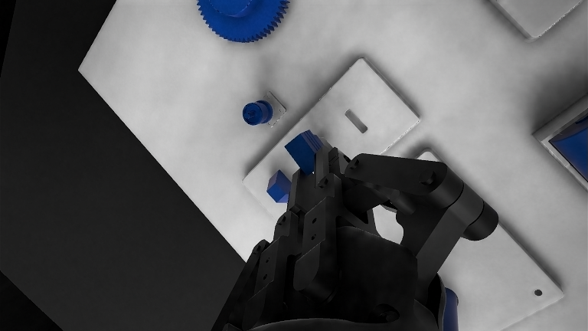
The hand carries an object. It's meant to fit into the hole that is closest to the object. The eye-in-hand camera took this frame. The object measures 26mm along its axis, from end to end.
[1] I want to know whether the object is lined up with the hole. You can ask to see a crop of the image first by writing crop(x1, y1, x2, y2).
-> crop(280, 90, 380, 190)
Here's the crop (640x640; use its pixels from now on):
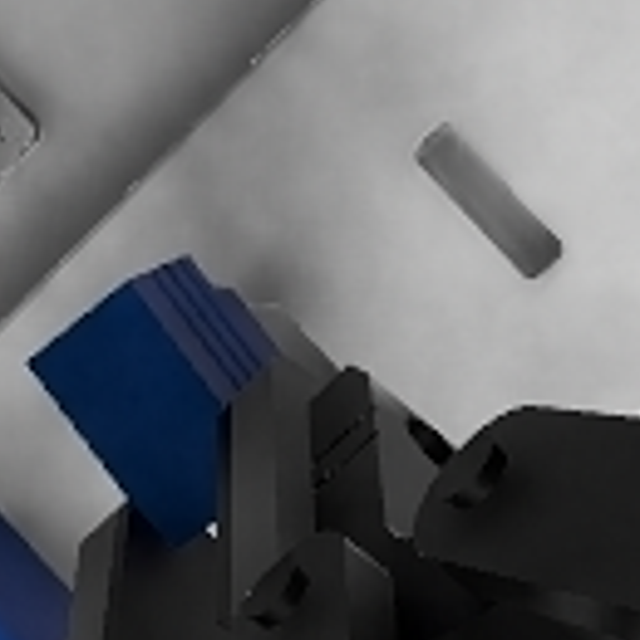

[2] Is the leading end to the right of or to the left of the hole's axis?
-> Left

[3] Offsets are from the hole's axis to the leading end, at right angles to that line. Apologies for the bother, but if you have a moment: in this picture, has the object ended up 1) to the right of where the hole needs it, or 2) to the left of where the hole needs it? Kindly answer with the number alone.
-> 2

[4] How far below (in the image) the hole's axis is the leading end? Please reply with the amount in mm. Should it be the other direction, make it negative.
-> -3.2

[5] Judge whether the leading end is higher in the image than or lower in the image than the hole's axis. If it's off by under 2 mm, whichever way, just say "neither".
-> Higher
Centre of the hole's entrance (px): (282, 382)
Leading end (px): (240, 364)
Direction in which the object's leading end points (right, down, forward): [0.36, -0.22, 0.91]
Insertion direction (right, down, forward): [0.36, -0.24, 0.90]
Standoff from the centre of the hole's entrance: 8.3 mm
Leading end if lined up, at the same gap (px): (257, 399)
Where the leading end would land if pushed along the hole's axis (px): (265, 348)
